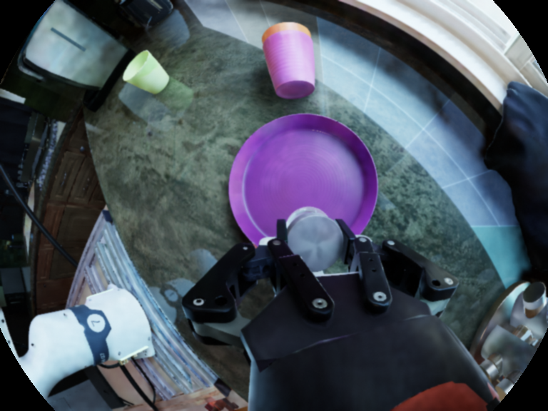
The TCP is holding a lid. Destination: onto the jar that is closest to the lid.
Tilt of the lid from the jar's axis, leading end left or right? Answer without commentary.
Left

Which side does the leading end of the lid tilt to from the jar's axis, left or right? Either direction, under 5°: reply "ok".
Left

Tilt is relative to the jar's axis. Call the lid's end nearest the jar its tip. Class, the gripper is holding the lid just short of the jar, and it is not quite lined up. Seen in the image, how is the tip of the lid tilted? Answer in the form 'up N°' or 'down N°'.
up 10°

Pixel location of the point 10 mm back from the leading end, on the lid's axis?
[314, 243]

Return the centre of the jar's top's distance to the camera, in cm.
17.0 cm

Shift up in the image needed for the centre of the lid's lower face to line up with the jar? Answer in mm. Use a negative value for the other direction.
+6.2

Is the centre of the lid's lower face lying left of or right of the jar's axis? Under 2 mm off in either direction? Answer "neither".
Right

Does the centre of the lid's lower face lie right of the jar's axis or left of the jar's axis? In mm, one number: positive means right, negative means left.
+4.6

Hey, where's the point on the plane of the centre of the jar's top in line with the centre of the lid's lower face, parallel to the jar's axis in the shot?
[312, 238]

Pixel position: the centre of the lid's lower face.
[311, 239]
